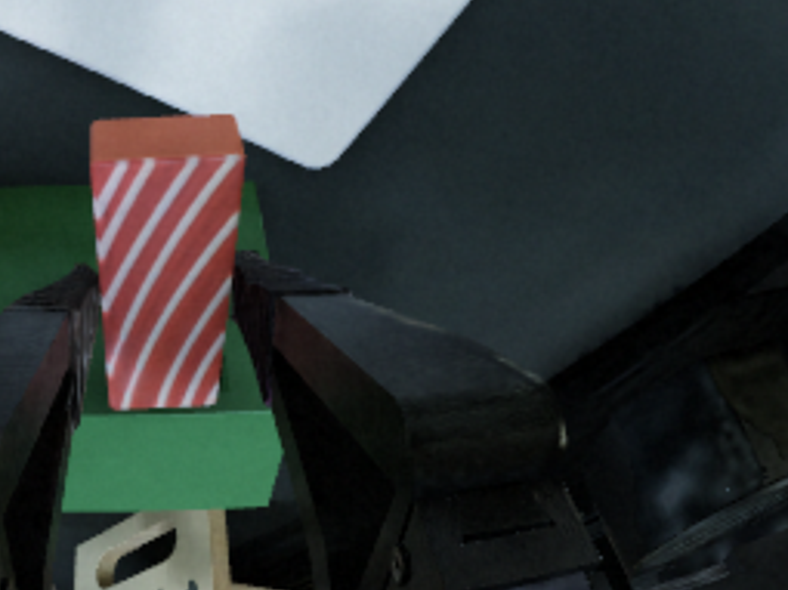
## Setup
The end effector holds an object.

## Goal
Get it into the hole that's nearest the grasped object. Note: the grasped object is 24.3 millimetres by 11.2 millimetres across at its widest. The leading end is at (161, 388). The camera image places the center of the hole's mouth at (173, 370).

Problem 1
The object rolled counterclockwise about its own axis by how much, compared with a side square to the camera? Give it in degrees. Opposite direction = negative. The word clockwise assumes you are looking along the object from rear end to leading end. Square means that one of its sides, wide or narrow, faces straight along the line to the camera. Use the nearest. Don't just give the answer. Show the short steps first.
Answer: Across its leading end, its midline runs from (109, 390) to (214, 385)
Square to the camera, that would run from (109, 387) to (214, 389)
So it's rolled about 4° counterclockwise
=> 4
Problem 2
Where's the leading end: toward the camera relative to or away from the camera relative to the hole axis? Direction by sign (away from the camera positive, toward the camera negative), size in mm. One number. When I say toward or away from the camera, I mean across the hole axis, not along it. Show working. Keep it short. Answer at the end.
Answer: Leading end at (161, 388), hole at (173, 370)
Gap along the axis ≈ 11.0 mm
Pushed straight in, it lands at (161, 413)
Its miss has a component of 43.0 px toward the camera
Scale that way ≈ 3.34 px/mm
Offset = 43.0 / 3.34 = 12.9 mm
=> -12.9
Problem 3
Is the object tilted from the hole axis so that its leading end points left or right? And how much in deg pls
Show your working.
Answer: Leading end at (161, 388)
50 mm back along its center line: (164, 242)
If it were straight, that would be at (162, 235)
The difference has a component of 1.9 px right
At about 5.51 px/mm, that's 1.9 / 5.51 = 0.3 mm
Its rear end leans asin(0.3 / 50) = 0° that way
=> 0°
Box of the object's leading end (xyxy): [109, 366, 216, 411]
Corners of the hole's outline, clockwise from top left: (118, 349), (225, 346), (229, 392), (118, 395)
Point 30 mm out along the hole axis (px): (174, 293)
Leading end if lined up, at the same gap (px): (173, 344)
